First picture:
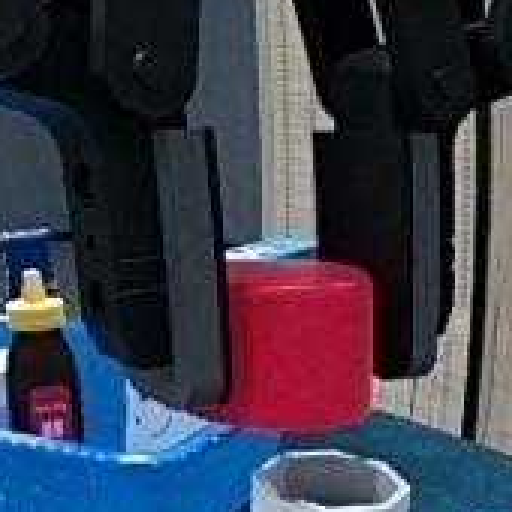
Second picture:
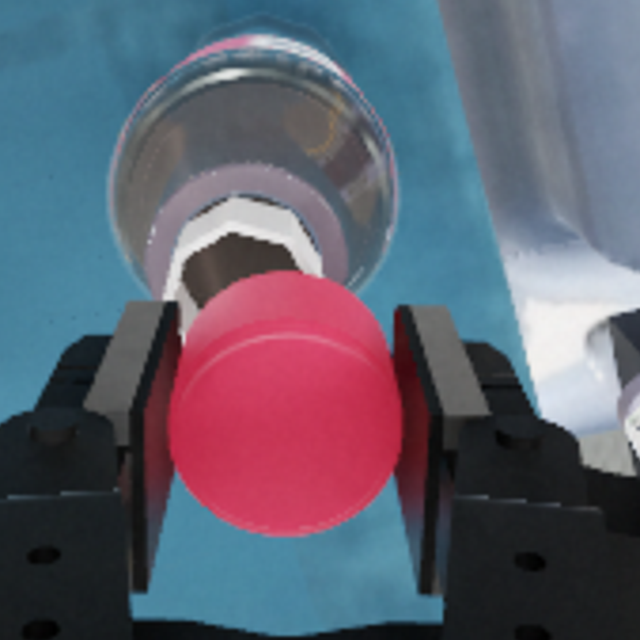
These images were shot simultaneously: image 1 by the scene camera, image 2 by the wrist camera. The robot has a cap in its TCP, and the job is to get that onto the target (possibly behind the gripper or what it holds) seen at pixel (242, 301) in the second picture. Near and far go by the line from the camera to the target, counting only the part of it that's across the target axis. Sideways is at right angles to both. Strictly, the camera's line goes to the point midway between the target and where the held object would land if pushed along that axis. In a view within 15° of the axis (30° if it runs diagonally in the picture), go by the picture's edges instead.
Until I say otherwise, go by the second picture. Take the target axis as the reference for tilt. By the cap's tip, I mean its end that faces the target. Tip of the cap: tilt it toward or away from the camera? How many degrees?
Away, 3°
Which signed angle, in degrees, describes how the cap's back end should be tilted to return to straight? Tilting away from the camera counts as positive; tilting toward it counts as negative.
-3°
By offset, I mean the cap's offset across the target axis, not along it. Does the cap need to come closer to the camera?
Yes.
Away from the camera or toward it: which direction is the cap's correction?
Toward the camera.
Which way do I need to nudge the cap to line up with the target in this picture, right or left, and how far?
Left, 6.8 mm
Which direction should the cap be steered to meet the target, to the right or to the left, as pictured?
It should be steered to the left.
